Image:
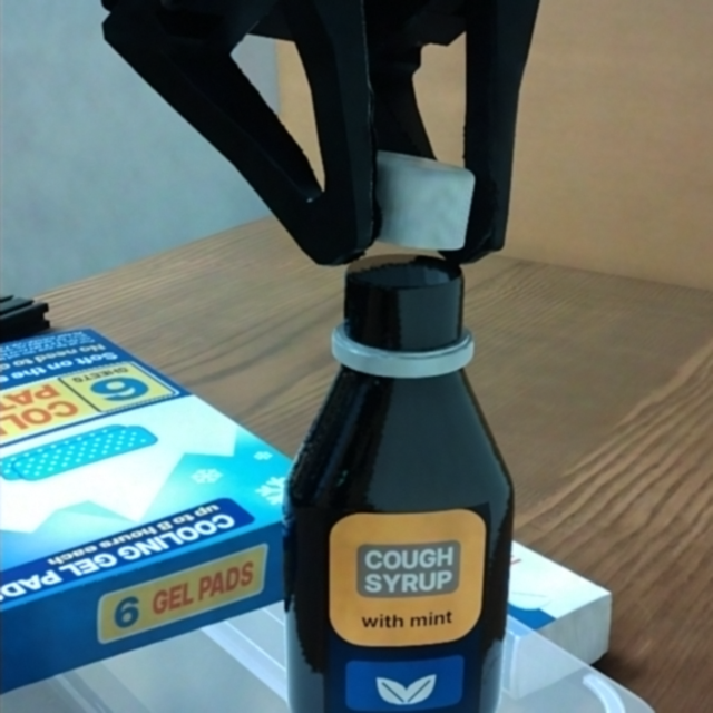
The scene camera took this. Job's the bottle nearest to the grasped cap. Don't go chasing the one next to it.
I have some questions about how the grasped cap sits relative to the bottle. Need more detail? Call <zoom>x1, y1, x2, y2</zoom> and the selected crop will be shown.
<zoom>260, 110, 560, 410</zoom>
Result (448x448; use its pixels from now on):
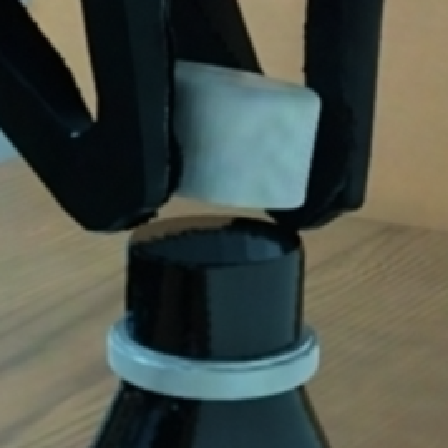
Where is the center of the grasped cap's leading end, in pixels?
[196, 184]
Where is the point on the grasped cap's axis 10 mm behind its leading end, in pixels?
[209, 113]
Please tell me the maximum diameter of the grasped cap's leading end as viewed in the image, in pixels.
216
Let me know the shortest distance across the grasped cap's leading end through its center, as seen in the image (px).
30
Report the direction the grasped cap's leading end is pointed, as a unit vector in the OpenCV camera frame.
[-0.17, 0.96, 0.24]
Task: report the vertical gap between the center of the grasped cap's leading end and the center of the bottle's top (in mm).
6.4
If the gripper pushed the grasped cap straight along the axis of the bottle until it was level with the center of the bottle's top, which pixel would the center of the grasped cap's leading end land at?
[195, 228]
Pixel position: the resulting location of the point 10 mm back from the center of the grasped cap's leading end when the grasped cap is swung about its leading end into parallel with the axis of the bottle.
[198, 114]
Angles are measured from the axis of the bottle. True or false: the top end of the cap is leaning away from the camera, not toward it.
True
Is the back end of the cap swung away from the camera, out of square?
Yes
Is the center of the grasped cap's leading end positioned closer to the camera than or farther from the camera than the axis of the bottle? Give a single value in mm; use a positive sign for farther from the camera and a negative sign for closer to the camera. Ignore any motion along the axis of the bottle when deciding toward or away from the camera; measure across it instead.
4.2
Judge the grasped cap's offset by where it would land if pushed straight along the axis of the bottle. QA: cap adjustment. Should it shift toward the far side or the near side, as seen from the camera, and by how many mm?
Near side, 4.2 mm
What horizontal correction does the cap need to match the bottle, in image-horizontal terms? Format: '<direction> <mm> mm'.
right 2.9 mm
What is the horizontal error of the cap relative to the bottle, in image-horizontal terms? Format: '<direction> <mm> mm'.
left 2.9 mm
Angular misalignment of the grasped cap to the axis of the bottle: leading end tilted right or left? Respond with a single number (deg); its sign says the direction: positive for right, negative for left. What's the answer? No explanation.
-9
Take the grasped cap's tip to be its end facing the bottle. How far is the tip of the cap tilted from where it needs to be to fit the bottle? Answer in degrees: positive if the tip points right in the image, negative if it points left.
-9°
